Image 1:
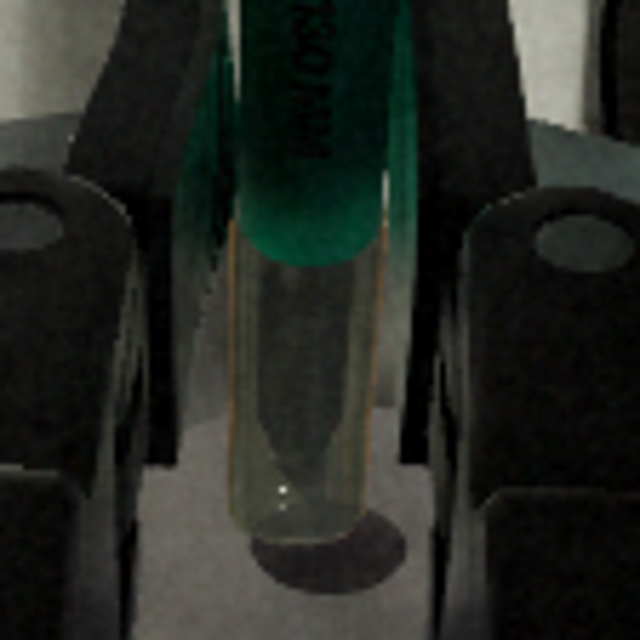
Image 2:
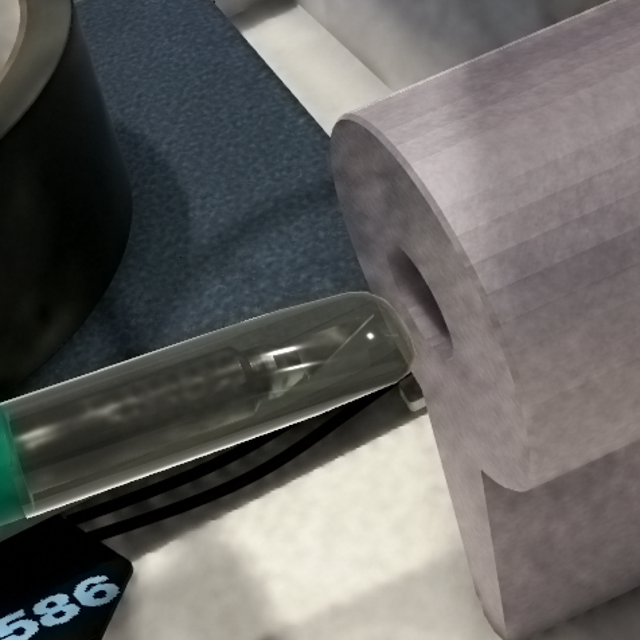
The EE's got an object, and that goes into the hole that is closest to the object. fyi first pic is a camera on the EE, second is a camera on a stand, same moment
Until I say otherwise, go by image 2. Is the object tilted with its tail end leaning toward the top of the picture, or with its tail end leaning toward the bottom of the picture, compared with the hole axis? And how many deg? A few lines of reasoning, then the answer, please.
Leading end at (401, 325)
30 mm back along its center line: (148, 412)
If it were straight, that would be at (156, 434)
The difference has a component of 23.0 px toward the top of the picture
At about 9.4 px/mm, that's 23.0 / 9.4 = 2.4 mm
Its tail end leans asin(2.4 / 30) = 5° that way, so its leading end points toward the bottom of the picture
Final answer: up, 5 deg
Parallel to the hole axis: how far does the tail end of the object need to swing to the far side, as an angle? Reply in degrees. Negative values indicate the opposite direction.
6
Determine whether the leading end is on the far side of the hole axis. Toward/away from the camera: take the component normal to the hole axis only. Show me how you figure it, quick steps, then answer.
Image 2: leading end at (401, 325), hole at (418, 300)
Image 1: leading end at (294, 530), hole at (328, 546)
Let g be the gap along the axis, d the offset away from image 2's camera, and s the offset downward in image 2
s ≈ 1.8 mm
In image 2 it looks 2.9 mm out along the axis: 0.97 g + 0.23 d = 2.9
In image 1 it looks -3.5 mm across the axis (right is positive): 0.59 d - 0.8 s = -3.5
Solving: g = 3.8 mm, d = -3.5 mm
Final answer: no
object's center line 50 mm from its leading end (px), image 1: (312, 171)
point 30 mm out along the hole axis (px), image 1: (345, 327)
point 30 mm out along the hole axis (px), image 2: (181, 405)
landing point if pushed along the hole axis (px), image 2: (432, 311)
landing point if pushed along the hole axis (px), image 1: (292, 555)
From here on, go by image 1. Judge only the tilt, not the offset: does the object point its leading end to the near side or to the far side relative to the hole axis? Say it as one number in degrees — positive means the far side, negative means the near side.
8
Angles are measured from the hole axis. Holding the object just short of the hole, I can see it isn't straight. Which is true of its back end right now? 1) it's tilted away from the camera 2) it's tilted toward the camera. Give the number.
2
